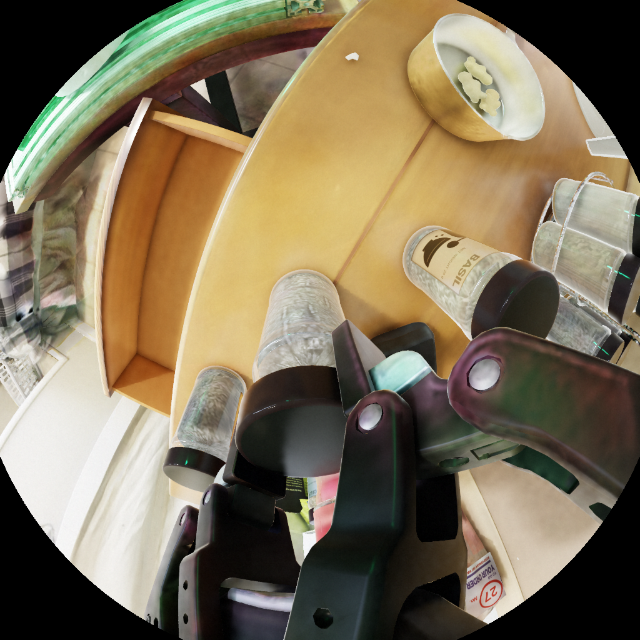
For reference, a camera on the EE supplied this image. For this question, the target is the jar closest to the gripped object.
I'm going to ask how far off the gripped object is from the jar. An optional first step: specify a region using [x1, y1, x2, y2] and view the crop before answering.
[190, 260, 410, 480]
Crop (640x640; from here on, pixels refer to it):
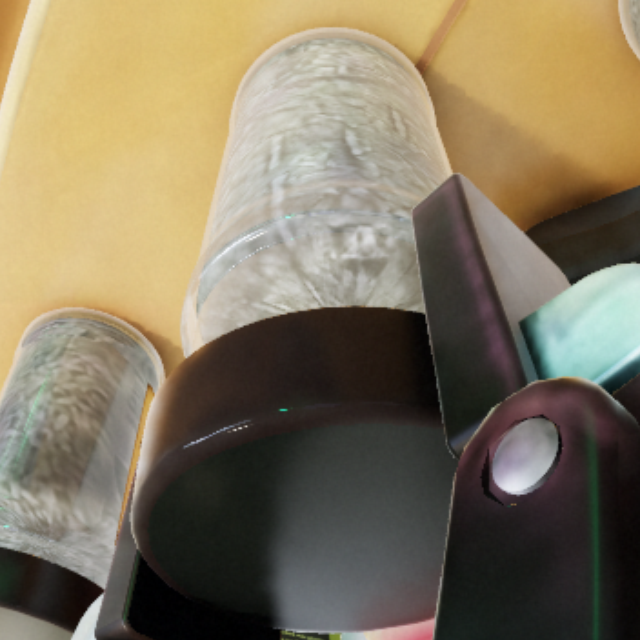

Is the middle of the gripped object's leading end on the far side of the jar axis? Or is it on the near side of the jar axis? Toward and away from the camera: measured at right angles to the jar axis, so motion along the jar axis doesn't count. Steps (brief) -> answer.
Leading end at [345, 454], jar at [342, 352]
Gap along the axis ≈ 18.9 mm
Pushed straight on, it lands at [339, 341]
Its miss has a component of 11.1 px to the near side
Scale that way ≈ 5.36 px/mm
Offset = 11.1 / 5.36 = 2.1 mm
=> Near side
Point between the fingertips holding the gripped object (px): [340, 349]
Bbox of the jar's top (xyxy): [179, 217, 502, 451]
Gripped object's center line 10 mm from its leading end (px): [351, 528]
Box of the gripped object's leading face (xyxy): [146, 304, 540, 552]
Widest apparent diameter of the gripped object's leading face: 395 px
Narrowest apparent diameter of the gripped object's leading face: 246 px
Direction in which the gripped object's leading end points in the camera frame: [-0.09, -0.48, 0.87]
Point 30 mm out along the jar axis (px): [354, 546]
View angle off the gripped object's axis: 52 degrees
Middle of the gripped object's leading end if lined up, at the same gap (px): [349, 465]
